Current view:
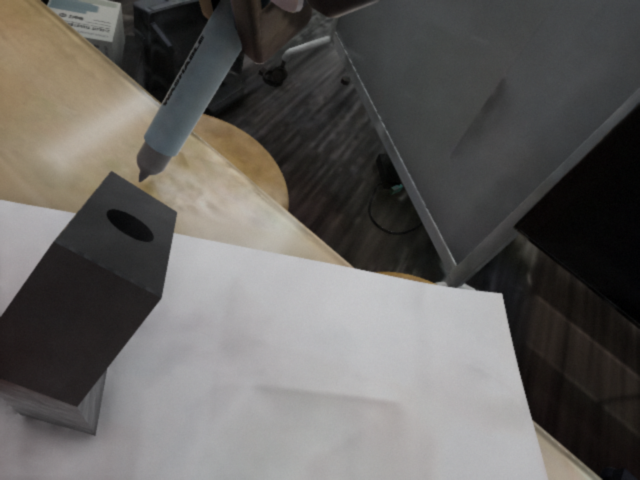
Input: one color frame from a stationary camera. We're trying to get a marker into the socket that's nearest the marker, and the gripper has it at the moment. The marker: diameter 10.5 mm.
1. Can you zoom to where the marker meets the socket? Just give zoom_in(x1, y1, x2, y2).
zoom_in(20, 40, 260, 280)
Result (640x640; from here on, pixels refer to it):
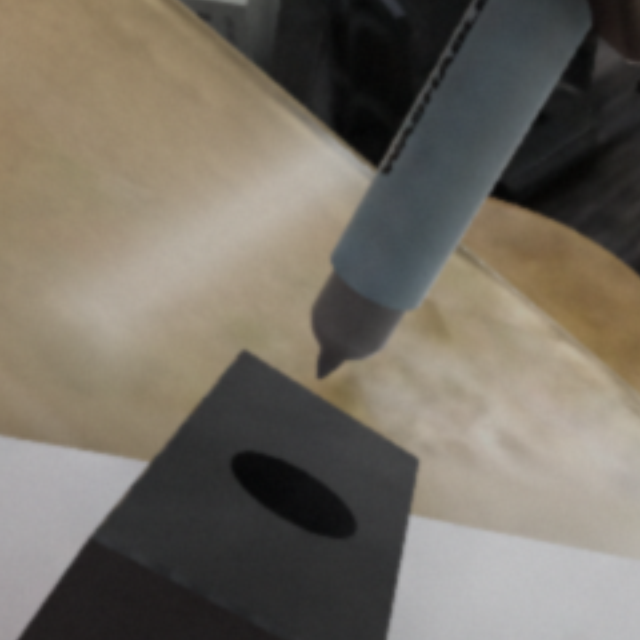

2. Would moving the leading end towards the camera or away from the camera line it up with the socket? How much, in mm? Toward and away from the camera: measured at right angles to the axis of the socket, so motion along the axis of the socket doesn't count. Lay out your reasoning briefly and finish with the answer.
Leading end at (319, 377), socket at (295, 494)
Gap along the axis ≈ 12.2 mm
Pushed straight in, it lands at (260, 458)
Its miss has a component of 12.7 px away from the camera
Scale that way ≈ 3.26 px/mm
Offset = 12.7 / 3.26 = 3.9 mm
Answer: Towards, 3.9 mm

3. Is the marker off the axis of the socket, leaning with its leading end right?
Yes

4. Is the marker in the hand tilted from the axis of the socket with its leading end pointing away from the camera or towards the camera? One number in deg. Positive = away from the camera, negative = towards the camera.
15
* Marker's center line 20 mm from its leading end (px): (398, 241)
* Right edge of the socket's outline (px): (355, 531)
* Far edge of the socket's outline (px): (309, 474)
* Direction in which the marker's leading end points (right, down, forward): [-0.61, 0.68, 0.42]
